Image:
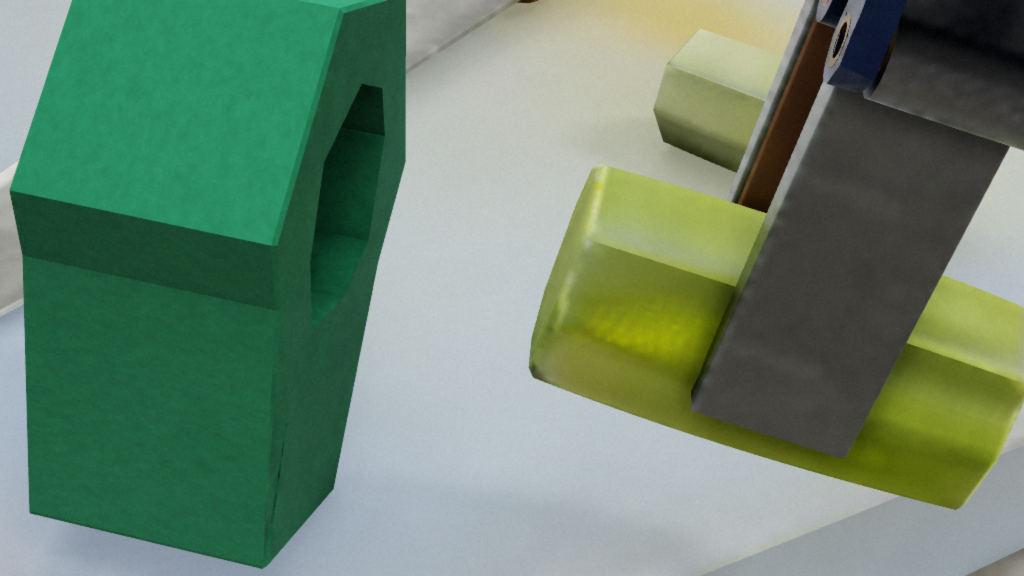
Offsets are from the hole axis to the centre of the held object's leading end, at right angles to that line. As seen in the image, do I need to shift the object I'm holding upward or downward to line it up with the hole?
upward

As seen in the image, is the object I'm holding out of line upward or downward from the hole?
downward

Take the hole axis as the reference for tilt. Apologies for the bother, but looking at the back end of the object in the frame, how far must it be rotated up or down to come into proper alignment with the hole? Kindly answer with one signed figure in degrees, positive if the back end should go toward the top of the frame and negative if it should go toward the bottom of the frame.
+8°

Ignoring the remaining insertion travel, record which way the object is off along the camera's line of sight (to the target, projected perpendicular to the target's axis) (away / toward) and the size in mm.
Away, 1 mm

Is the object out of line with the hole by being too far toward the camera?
No

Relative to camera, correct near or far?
Near

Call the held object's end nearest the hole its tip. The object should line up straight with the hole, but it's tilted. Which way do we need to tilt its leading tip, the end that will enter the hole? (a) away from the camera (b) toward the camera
a

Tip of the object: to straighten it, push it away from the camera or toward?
Away
